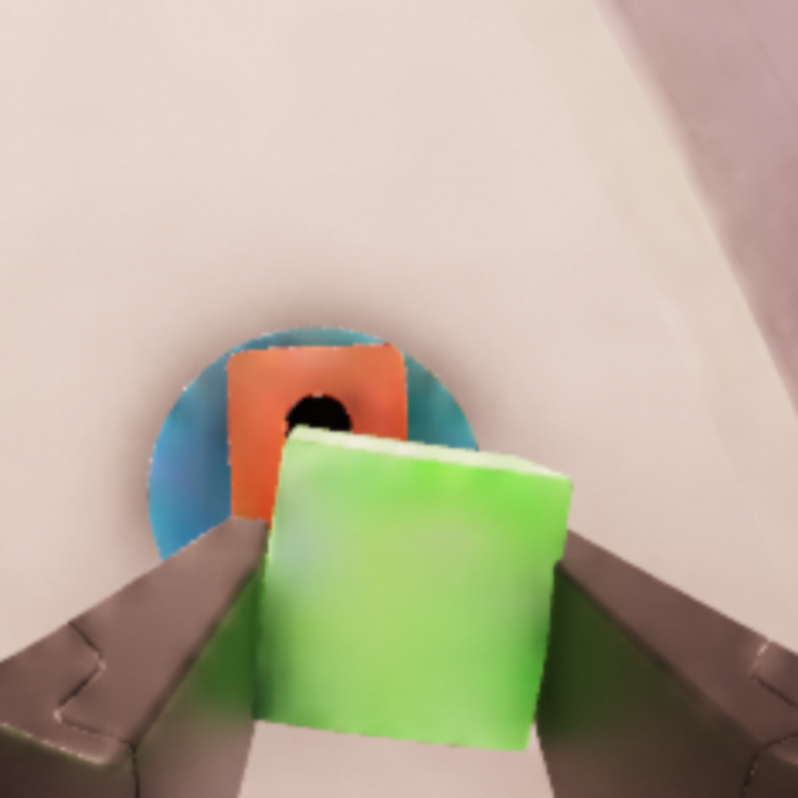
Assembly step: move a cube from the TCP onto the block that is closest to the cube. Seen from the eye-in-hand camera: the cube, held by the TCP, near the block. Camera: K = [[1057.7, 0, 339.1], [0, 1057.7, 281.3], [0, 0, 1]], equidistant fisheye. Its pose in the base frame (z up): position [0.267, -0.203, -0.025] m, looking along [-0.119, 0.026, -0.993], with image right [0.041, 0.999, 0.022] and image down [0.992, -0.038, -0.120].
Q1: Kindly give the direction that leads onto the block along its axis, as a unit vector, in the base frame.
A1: [0.00, 0.00, -1.00]

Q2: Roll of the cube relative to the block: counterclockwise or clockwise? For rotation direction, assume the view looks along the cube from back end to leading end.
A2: Clockwise

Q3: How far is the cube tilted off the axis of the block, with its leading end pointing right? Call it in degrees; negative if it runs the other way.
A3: +1

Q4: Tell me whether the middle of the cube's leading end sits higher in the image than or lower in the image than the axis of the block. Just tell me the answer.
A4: Lower

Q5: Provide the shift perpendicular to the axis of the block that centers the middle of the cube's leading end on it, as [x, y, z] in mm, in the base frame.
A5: [-4.8, -7.9, 0.0]

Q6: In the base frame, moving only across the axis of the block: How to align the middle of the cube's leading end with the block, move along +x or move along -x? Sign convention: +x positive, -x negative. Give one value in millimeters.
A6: -4.8

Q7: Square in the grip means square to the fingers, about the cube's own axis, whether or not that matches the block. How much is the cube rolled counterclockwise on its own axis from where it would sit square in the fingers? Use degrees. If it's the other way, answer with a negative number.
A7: -6
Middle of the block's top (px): (320, 497)
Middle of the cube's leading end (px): (391, 555)
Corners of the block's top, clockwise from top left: (224, 349), (404, 342), (416, 640), (237, 648)
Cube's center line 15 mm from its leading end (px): (400, 579)
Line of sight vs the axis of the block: 5 degrees
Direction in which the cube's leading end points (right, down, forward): [-0.01, 0.09, 1.00]

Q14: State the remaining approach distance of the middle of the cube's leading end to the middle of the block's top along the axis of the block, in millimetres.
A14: Unclear when looking along the axis: about 24 to 40 mm. A look from the side would help.
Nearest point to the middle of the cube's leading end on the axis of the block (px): (321, 518)
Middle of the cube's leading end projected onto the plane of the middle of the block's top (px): (377, 527)
